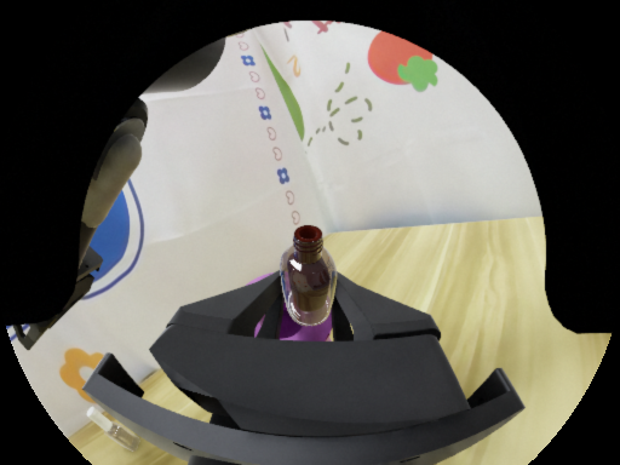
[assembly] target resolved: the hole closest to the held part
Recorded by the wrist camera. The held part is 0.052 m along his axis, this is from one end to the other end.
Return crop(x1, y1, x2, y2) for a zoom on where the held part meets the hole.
crop(230, 190, 410, 370)
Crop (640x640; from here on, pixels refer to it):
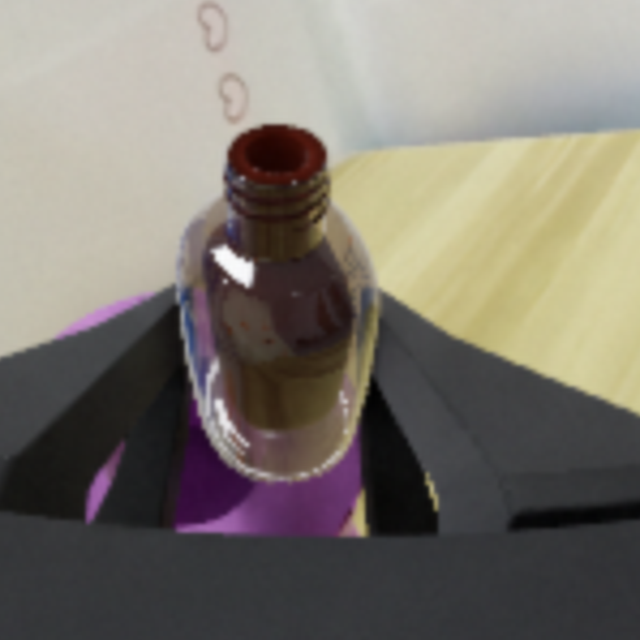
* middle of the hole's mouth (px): (178, 435)
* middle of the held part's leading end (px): (275, 403)
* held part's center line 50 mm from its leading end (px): (276, 168)
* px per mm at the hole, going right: 5.5
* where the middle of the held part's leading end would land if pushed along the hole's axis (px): (274, 439)
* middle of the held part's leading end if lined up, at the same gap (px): (170, 399)
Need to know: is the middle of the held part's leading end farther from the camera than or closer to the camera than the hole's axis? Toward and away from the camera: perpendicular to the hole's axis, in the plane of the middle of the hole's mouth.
closer
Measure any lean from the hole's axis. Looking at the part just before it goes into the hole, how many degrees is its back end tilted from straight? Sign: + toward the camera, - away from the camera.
-5°
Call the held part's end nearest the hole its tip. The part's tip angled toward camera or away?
toward
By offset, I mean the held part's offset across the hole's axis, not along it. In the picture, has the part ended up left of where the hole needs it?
No
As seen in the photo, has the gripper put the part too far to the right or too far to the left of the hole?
It has put it too far to the right.
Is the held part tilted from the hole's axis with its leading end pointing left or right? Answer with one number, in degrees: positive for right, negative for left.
-1
